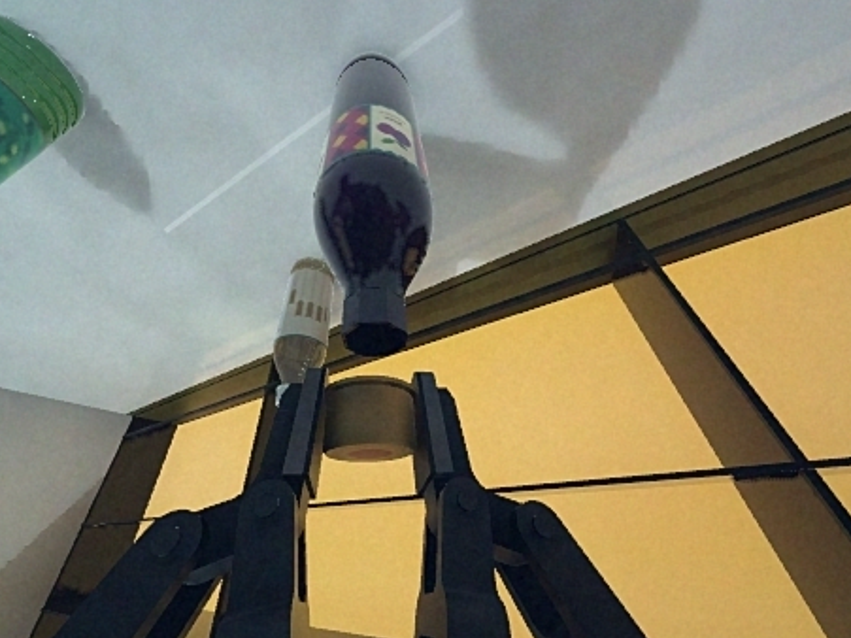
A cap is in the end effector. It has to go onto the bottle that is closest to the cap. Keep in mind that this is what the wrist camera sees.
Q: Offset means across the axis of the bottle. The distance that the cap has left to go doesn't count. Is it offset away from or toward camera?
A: Away
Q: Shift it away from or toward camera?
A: Toward
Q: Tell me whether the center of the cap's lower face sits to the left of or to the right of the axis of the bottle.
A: left
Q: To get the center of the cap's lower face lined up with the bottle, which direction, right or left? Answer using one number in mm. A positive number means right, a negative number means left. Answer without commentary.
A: 1.4
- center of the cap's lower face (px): (370, 395)
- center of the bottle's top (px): (375, 341)
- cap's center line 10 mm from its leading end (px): (370, 423)
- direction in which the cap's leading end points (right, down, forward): [-0.04, -0.85, 0.53]
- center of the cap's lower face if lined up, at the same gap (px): (374, 390)
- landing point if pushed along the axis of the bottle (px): (371, 347)
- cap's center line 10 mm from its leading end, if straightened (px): (370, 423)
